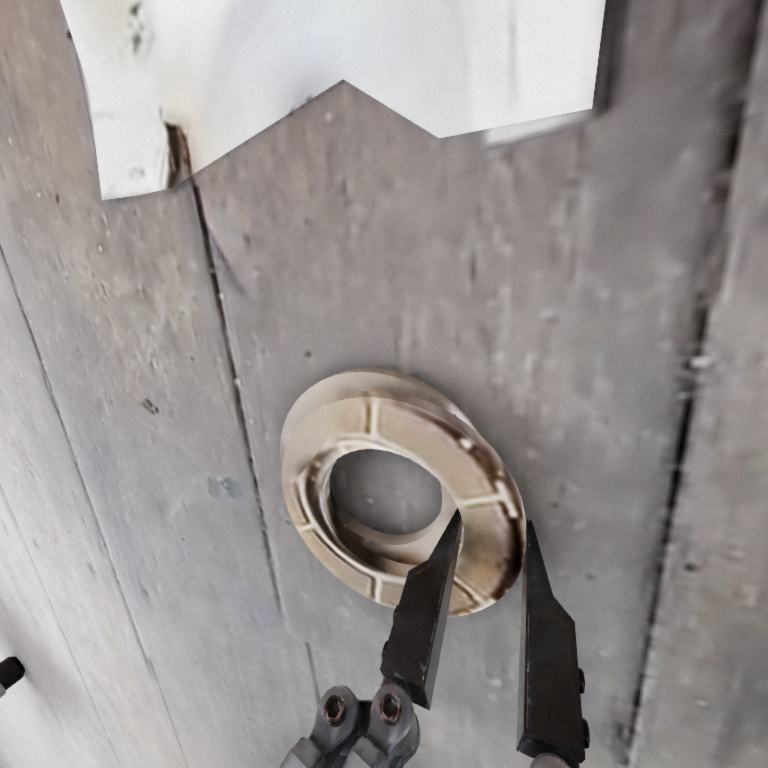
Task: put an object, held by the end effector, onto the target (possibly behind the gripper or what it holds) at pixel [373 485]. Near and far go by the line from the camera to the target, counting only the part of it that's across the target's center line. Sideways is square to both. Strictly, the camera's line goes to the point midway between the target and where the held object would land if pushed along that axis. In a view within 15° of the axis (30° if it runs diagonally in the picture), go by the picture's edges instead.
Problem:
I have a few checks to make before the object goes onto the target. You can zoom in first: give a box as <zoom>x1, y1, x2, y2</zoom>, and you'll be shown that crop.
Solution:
<zoom>210, 210, 640, 640</zoom>
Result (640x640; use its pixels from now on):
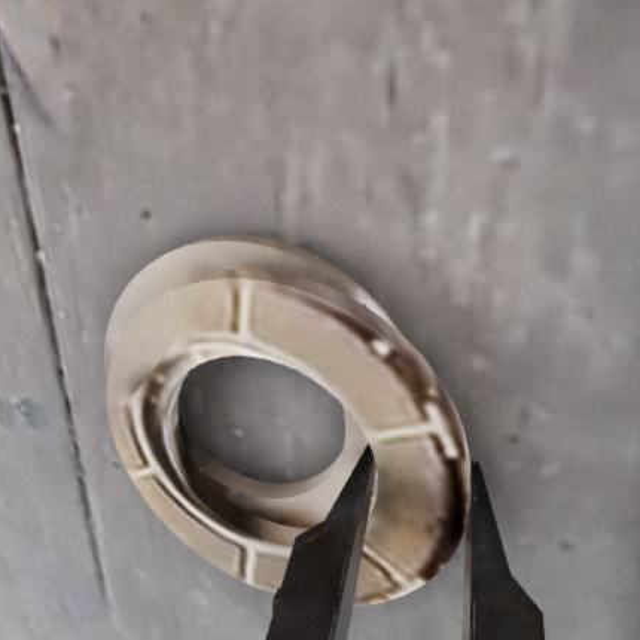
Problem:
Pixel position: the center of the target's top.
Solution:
(243, 409)
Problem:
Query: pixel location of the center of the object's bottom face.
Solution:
(271, 440)
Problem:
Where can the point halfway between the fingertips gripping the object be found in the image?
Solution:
(423, 452)
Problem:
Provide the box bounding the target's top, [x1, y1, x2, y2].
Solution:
[103, 240, 426, 557]
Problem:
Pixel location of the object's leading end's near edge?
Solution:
(369, 308)
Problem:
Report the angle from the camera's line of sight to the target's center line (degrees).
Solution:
41 degrees
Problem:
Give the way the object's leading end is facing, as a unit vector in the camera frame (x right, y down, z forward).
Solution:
[0.38, -0.32, 0.87]
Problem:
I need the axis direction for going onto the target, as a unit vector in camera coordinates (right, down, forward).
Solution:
[0.39, -0.27, 0.88]
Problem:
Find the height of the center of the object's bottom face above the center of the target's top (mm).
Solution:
4.9 mm
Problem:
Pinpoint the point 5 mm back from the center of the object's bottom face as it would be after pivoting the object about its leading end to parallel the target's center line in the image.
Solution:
(265, 451)
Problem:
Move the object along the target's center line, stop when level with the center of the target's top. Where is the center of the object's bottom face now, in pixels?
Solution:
(277, 430)
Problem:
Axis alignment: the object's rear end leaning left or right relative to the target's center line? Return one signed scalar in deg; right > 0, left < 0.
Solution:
+2
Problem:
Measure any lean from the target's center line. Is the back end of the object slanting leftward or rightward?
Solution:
It slants rightward.
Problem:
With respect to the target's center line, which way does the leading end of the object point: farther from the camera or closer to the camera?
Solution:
Closer
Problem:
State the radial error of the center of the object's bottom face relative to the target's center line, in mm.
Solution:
11.7 mm
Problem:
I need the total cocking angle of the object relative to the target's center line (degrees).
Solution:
3 degrees
